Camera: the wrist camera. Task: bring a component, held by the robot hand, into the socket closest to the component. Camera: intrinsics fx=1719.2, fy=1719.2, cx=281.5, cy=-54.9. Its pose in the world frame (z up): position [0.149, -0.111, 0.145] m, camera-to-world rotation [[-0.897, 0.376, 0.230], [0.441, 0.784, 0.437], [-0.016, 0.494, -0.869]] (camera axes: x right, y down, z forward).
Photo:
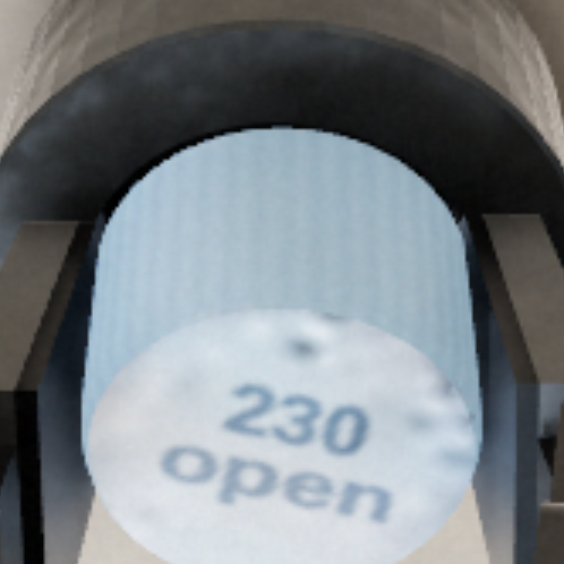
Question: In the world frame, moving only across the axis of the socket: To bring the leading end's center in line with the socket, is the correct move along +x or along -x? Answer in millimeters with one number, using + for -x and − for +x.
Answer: -1.2

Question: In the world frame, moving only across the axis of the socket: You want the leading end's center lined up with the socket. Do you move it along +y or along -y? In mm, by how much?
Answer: +y, 1.9 mm

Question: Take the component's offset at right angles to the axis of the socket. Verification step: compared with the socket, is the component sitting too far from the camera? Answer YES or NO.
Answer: NO

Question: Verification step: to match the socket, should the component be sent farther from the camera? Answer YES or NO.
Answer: YES

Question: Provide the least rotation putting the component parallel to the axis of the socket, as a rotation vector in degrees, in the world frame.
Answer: [0, 0, 0]

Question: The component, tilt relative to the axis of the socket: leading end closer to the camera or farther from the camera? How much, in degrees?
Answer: 0 degrees

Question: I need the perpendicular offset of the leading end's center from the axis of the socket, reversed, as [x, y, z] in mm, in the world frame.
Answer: [1.2, 1.9, 0.0]

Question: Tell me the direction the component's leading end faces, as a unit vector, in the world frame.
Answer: [0.01, -0.01, -1.00]

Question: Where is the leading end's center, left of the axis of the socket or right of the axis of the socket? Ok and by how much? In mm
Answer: right, 0.2 mm

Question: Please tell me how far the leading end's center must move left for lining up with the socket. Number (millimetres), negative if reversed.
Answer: 0.2

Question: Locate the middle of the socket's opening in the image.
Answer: [279, 283]

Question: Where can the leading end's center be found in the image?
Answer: [282, 273]

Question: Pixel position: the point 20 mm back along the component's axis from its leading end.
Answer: [281, 436]

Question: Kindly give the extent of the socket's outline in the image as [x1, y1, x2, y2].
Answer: [84, 122, 475, 426]

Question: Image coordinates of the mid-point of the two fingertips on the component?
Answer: [283, 347]

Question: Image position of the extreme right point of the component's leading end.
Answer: [467, 277]

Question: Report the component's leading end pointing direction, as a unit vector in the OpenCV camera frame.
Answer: [0.00, -0.50, 0.87]

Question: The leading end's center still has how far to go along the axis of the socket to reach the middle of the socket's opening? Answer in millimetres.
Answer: 1.3 mm

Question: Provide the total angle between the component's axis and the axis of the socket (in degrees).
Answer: 1 degree
